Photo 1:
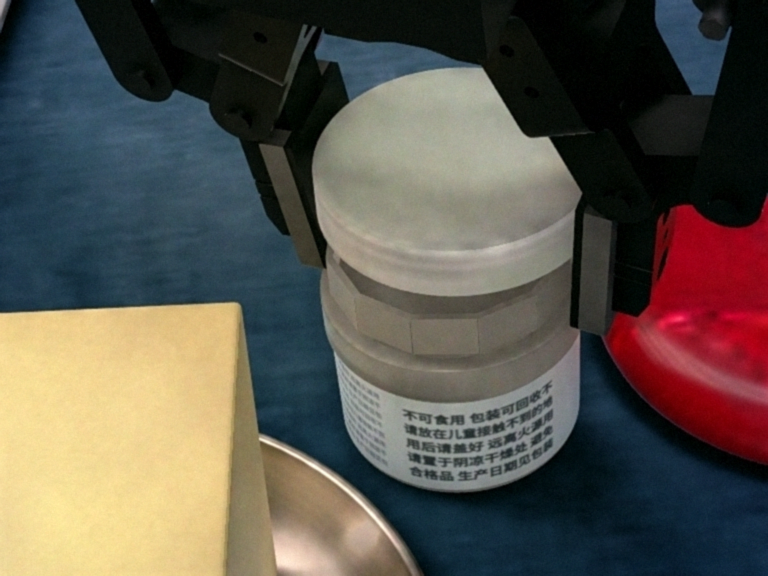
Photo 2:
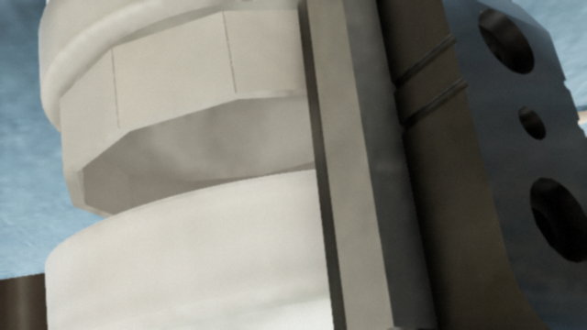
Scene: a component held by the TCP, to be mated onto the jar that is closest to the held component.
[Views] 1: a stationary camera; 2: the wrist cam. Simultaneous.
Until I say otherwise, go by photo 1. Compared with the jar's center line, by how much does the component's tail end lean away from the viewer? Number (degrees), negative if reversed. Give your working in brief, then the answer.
Leading end at (459, 199)
10 mm back along its center line: (457, 157)
If it were straight, that would be at (456, 157)
The difference has a component of 0.3 px away from the viewer
At about 3.58 px/mm, that's 0.3 / 3.58 = 0.1 mm
Its tail end leans asin(0.1 / 10) = 1° that way, so its leading end points toward the viewer
Answer: 1

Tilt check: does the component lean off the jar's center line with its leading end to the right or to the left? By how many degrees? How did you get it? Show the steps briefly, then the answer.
Leading end at (459, 199)
10 mm back along its center line: (457, 157)
If it were straight, that would be at (456, 157)
The difference has a component of 0.7 px to the right
At about 5.57 px/mm, that's 0.7 / 5.57 = 0.1 mm
Its tail end leans asin(0.1 / 10) = 1° that way, so its leading end points to the left
Answer: 1° left

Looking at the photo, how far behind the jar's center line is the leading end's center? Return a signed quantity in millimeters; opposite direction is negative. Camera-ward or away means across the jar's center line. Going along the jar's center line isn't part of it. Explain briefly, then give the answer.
Photo 1: leading end at (459, 199), jar at (448, 234)
Photo 2: leading end at (269, 240), jar at (256, 175)
Let g be the gap along the axis, d the offset away from photo 1's camera, and s the offset to the right in photo 1
s ≈ 2.4 mm
In photo 1 it looks 6.3 mm out along the axis: 0.74 g + 0.67 d = 6.3
In photo 2 it looks 0.3 mm across the axis (right is positive): 0.99 d - 0.14 s = 0.3
Solving: g = 7.9 mm, d = 0.6 mm
Answer: 0.6
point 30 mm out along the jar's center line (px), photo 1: (439, 108)
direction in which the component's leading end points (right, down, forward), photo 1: [0.06, 0.73, 0.68]
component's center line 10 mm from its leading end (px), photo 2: (282, 321)
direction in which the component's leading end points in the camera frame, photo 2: [-0.18, -0.93, 0.32]
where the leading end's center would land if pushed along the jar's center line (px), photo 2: (259, 181)
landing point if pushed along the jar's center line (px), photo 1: (461, 231)

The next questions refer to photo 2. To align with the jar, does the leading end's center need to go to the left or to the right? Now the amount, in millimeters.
0.3 mm left
